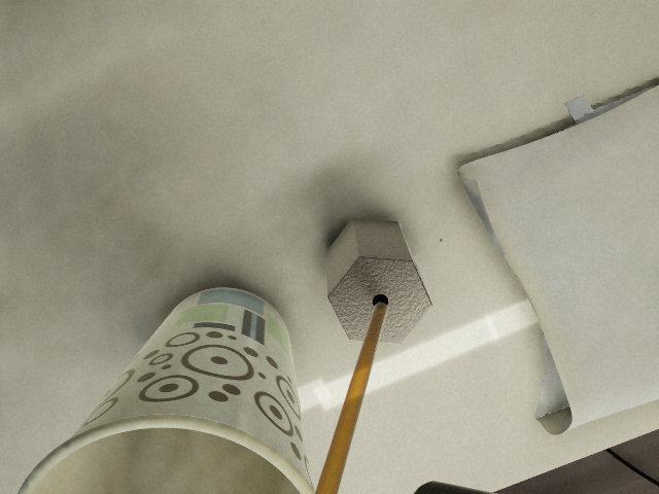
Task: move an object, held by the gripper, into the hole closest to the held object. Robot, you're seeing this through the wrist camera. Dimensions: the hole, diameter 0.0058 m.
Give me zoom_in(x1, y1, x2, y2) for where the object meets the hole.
zoom_in(330, 270, 440, 380)
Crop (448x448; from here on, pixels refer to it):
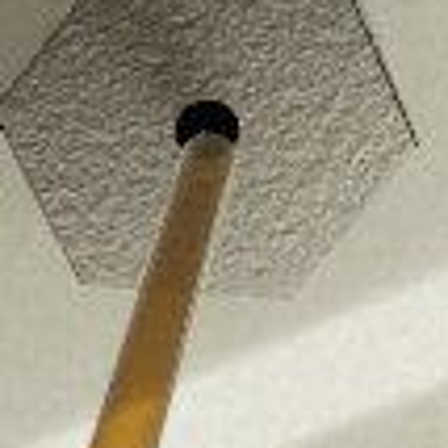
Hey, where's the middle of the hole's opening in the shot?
[207, 130]
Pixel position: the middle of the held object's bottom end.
[210, 154]
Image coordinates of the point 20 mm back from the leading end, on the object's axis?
[179, 259]
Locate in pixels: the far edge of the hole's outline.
[213, 159]
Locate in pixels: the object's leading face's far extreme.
[215, 179]
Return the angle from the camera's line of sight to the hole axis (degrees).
25.6
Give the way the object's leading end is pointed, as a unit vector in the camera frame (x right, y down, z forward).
[0.20, -0.33, 0.92]
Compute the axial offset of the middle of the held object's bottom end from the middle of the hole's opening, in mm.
3.9
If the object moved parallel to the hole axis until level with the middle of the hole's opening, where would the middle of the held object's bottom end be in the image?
[206, 134]
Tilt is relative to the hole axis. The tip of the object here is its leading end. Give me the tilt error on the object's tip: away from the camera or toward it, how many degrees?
Away from the camera, 3.2°
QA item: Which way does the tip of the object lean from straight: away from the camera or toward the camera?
The tip leans 3.2° away from the camera.
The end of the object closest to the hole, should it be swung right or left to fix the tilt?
It should be swung left.
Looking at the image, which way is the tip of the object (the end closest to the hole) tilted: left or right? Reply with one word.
right
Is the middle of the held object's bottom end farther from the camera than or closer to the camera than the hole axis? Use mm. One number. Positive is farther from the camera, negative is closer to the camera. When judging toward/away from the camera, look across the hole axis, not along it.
0.4
